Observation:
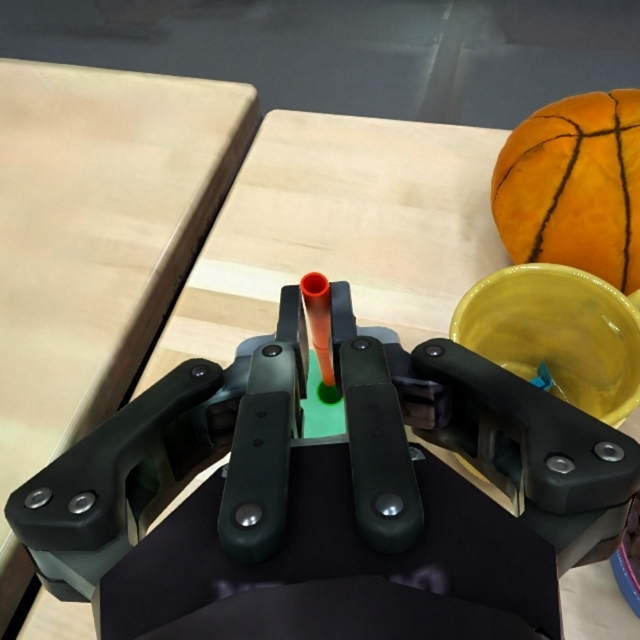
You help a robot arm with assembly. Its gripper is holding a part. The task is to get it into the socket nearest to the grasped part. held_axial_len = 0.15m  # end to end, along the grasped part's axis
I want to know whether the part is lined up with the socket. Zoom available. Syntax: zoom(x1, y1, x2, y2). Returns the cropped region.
zoom(290, 330, 390, 430)
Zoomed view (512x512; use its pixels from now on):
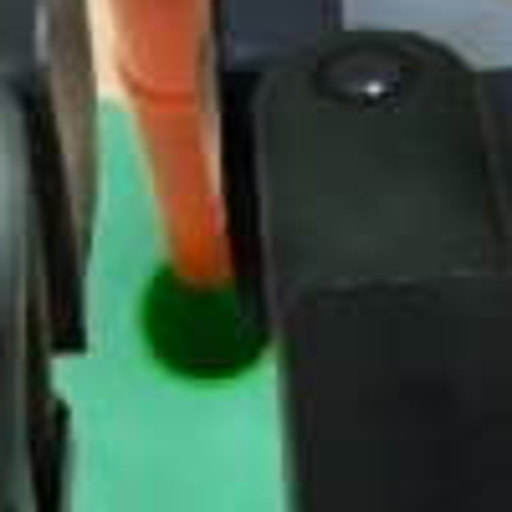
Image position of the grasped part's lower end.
x=206, y=241
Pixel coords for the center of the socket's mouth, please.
x=211, y=312
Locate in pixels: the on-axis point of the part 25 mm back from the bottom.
x=197, y=194
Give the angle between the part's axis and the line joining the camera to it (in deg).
11
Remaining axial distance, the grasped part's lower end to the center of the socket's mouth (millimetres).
2.4 mm
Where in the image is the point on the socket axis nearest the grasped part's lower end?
x=209, y=303
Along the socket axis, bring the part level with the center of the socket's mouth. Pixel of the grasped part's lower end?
x=208, y=251
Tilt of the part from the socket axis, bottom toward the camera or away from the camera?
away
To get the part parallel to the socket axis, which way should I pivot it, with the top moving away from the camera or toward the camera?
away
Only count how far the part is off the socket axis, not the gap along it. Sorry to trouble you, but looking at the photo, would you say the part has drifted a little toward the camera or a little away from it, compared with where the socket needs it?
away
